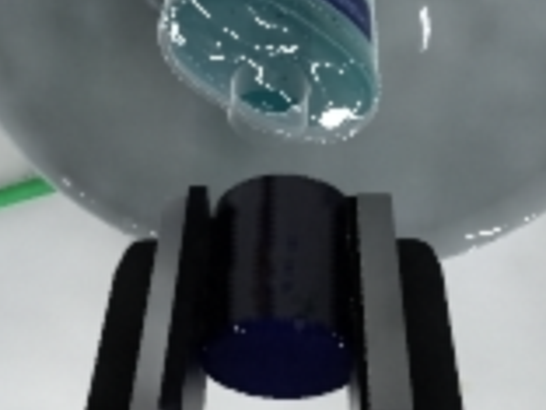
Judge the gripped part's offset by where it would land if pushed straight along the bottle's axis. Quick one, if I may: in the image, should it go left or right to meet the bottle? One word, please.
left
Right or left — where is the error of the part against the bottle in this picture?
Right
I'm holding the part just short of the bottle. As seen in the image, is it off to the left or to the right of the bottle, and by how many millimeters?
To the right, 4.6 mm
